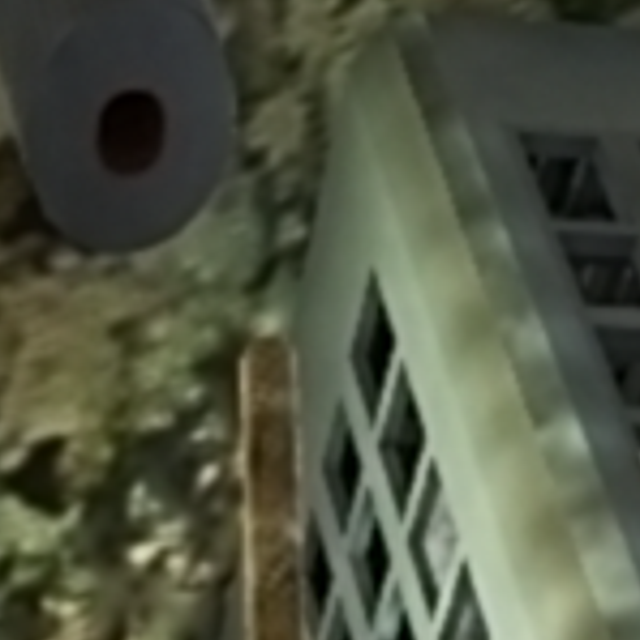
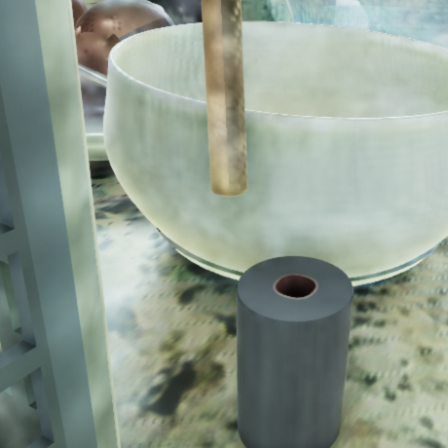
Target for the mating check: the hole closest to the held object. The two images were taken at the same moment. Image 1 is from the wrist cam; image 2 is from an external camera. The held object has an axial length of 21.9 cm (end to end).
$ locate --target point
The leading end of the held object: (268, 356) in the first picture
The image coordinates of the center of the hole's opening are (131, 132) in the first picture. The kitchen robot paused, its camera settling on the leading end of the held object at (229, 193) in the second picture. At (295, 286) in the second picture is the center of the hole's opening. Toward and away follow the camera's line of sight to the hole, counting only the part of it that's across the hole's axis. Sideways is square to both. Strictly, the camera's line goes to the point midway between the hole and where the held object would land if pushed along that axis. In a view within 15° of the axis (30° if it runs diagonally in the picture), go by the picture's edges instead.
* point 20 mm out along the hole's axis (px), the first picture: (175, 274)
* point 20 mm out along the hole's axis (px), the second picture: (300, 185)
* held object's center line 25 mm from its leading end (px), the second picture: (222, 22)
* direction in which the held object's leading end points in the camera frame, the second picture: [-0.02, 0.97, 0.25]
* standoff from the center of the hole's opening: 21 mm
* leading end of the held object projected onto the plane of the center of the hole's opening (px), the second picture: (231, 304)
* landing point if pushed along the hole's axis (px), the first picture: (222, 212)

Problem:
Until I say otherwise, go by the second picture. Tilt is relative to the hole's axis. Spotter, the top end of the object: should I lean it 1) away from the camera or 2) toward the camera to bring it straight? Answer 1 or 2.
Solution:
2

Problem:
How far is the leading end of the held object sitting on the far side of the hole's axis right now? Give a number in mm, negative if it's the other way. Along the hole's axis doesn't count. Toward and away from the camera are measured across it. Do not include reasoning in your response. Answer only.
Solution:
-5

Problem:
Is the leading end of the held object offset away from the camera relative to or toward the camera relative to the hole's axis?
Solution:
toward

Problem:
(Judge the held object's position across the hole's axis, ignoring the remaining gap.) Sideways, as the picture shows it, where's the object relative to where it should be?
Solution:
Too far left
